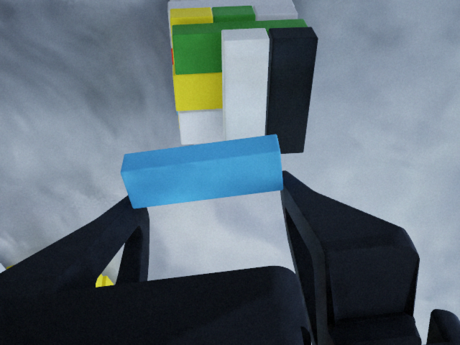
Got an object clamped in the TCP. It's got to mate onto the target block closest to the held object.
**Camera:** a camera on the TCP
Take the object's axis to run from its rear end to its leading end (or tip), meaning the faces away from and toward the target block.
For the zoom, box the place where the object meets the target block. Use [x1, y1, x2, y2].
[40, 0, 300, 260]
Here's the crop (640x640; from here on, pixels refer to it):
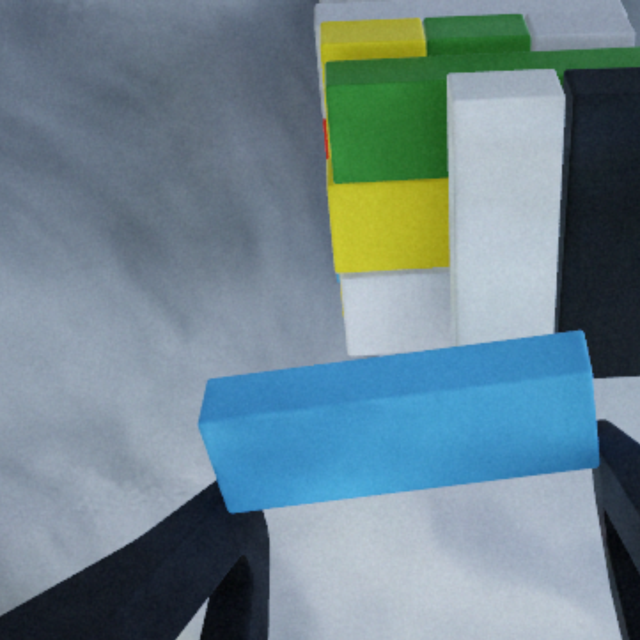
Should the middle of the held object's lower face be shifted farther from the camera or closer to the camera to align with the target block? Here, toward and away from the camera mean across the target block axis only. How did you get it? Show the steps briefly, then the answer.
Leading end at x=403, y=400, target block at x=390, y=228
Gap along the axis ≈ 39.1 mm
Pushed straight on, it lands at x=390, y=252
Its miss has a component of 24.1 px farther from the camera
Scale that way ≈ 5.37 px/mm
Offset = 24.1 / 5.37 = 4.5 mm
So: Closer
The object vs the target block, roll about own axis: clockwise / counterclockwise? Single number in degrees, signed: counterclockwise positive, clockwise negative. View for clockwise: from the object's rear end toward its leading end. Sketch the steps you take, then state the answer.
Across its leading end, its midline runs from x=221, y=423 to x=587, y=376
Matched to the target block, that would run from x=217, y=407 to x=588, y=393
So it's rolled about 6° counterclockwise
So: 6
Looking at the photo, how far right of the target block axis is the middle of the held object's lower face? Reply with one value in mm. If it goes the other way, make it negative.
-0.4
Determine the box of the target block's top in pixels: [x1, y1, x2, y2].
[324, 177, 451, 276]
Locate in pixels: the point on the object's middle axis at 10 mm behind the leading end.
x=403, y=446
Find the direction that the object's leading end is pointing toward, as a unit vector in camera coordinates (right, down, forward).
[-0.04, -0.62, 0.78]
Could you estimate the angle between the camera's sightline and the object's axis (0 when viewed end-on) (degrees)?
37
